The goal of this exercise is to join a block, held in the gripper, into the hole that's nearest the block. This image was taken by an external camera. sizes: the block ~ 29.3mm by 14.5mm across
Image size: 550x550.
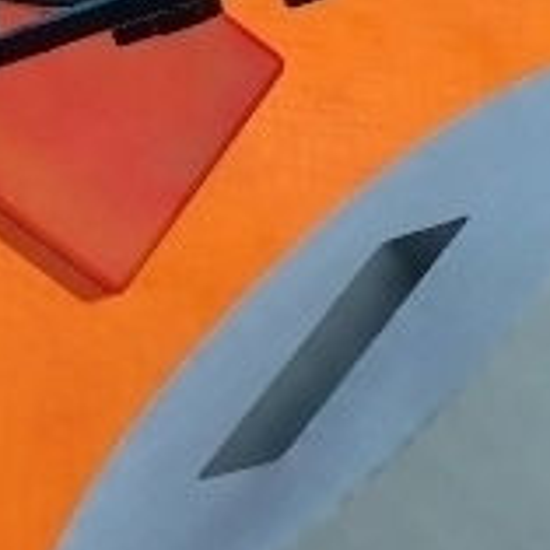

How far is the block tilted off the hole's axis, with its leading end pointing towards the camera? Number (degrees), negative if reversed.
6
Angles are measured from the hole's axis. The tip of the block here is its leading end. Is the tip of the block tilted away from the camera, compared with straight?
No
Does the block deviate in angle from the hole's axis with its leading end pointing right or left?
Right
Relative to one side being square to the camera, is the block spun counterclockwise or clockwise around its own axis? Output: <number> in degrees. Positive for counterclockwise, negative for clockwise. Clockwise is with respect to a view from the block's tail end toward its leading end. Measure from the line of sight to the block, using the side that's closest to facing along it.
12
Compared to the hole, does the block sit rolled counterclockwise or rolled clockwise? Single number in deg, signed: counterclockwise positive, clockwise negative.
-13
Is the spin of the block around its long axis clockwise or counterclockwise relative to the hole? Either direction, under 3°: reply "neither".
Clockwise
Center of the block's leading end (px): [191, 187]
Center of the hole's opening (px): [332, 348]
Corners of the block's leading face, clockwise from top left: [259, 77], [293, 61], [120, 301], [90, 310]
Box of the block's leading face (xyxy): [90, 61, 293, 310]
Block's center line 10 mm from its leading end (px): [110, 125]
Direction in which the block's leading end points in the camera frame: [0.79, 0.60, 0.16]
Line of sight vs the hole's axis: 75°
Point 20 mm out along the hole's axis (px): [194, 208]
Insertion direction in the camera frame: [0.68, 0.68, 0.26]
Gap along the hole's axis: 21 mm
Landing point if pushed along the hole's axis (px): [338, 336]
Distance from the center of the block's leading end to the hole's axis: 2 mm
